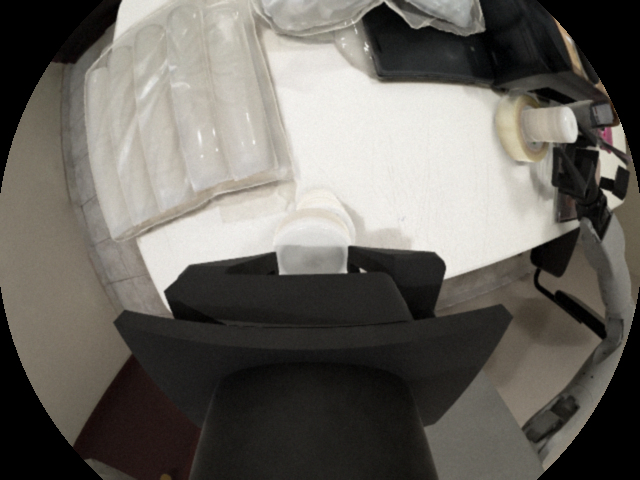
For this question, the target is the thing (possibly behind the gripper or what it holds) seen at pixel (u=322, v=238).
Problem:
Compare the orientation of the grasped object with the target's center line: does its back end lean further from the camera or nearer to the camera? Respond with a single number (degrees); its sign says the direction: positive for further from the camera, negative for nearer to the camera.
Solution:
+14.9
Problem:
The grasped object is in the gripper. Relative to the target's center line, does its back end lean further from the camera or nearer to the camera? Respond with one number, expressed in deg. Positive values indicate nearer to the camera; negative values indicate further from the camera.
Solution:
-14.9
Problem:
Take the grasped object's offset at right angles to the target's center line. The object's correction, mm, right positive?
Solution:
8.0 mm
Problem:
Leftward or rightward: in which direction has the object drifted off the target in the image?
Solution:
Leftward
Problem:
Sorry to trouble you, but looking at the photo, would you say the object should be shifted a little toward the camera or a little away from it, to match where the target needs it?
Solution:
away
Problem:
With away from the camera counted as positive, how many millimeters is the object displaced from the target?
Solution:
-2.9 mm
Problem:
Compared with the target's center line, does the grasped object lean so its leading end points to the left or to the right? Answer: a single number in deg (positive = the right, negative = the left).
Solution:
+1.0
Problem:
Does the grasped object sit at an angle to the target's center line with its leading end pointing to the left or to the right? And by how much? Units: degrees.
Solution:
right, 1.0°
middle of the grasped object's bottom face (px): (312, 241)
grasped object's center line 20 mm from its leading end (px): (312, 259)
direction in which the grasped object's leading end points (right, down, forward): [-0.03, -0.56, 0.83]
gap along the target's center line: 12.8 mm
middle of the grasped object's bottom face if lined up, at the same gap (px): (323, 244)
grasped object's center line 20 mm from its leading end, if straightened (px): (312, 252)
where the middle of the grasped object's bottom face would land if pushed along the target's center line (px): (312, 236)
